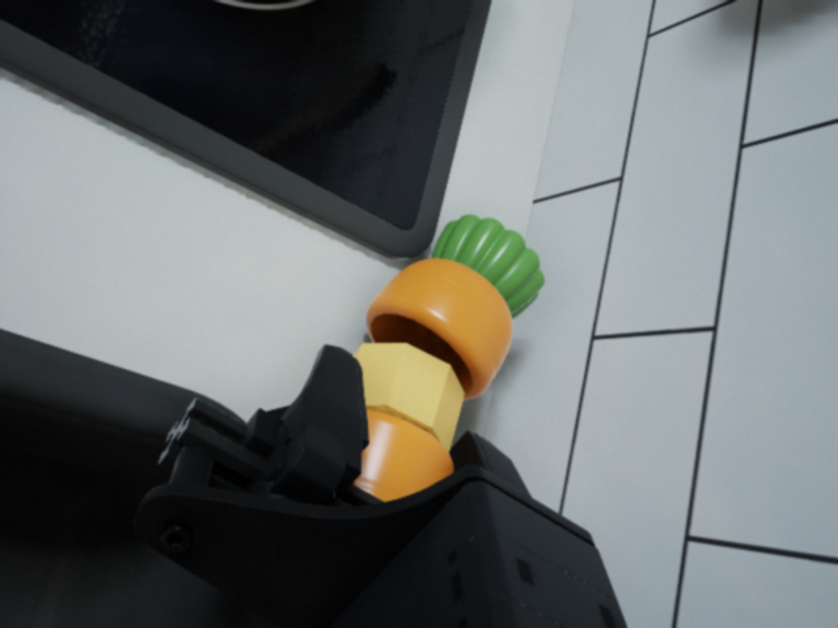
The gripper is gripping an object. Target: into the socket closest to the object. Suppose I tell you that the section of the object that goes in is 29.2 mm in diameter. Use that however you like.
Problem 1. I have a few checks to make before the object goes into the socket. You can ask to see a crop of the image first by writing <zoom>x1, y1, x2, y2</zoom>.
<zoom>230, 250, 500, 520</zoom>
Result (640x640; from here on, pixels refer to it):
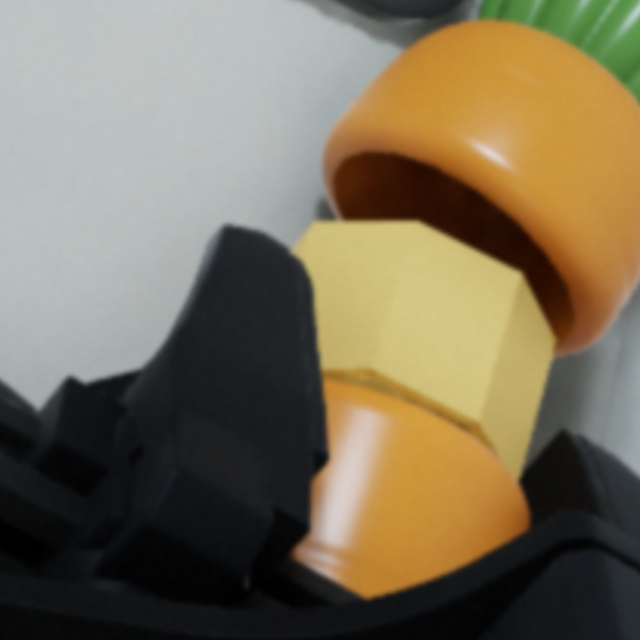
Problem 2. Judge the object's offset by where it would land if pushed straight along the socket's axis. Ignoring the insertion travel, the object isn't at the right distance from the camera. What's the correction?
Bring it closer to the camera.
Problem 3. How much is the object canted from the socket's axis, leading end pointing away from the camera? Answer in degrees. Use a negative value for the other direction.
9
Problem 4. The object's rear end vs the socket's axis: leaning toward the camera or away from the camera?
toward
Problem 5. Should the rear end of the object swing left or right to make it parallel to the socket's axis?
left
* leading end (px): (414, 304)
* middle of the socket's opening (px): (450, 252)
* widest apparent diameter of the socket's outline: 288 px
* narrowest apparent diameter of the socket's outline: 124 px
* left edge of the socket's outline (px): (335, 165)
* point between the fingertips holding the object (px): (373, 451)
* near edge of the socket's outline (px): (491, 199)
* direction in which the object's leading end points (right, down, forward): [0.26, -0.77, 0.59]
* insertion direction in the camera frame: [0.54, -0.70, 0.47]
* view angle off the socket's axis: 64 deg
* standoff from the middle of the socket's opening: 5.6 mm
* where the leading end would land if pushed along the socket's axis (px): (442, 266)
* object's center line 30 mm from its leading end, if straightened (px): (248, 524)
